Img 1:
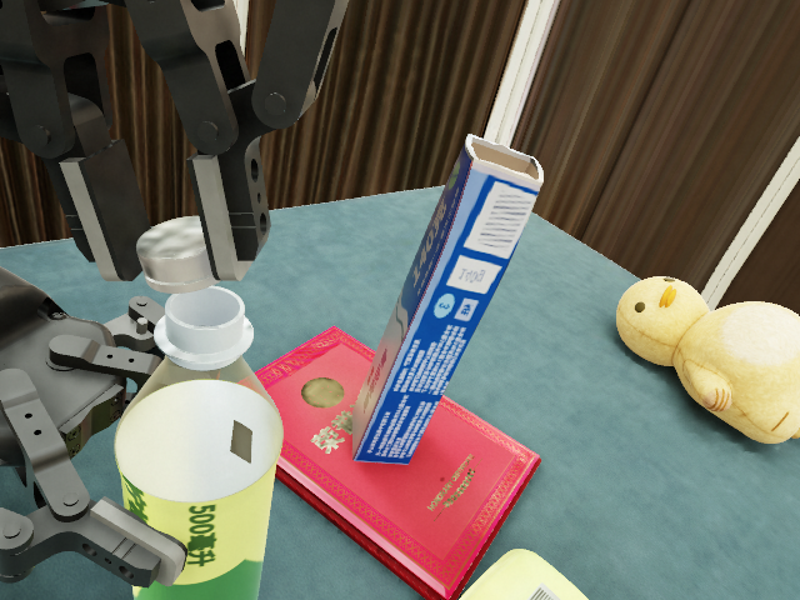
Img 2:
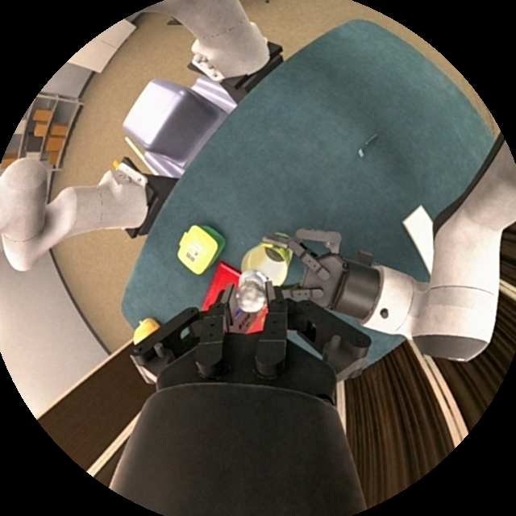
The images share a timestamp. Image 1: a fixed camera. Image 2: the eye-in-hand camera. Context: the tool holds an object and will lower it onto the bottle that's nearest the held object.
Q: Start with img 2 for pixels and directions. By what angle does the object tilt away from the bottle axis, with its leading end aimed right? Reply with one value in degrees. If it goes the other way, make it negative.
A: -15.1
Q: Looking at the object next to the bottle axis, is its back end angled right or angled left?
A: Right
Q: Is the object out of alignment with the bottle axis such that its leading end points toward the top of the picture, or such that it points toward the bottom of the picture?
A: Down
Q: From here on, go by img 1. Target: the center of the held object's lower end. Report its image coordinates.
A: [192, 268]
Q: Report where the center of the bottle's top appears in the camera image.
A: [205, 305]
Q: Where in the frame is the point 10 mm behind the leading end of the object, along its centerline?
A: [183, 241]
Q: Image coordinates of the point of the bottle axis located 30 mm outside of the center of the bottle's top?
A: [208, 225]
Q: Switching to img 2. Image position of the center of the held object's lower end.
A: [251, 294]
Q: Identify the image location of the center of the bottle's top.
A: [250, 288]
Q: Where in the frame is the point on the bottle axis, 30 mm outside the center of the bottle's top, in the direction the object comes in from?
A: [240, 301]
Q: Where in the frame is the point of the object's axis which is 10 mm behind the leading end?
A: [251, 298]
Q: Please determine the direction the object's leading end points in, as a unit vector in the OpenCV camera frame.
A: [0.00, -0.20, 0.98]
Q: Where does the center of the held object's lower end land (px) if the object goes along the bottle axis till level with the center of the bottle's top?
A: [254, 289]
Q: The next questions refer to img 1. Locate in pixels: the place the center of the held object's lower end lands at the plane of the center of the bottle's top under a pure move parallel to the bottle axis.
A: [192, 300]
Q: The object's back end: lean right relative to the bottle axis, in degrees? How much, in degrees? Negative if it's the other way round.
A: -15.2
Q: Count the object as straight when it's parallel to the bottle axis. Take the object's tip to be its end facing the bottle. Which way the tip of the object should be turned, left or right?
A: It should be turned to the left.
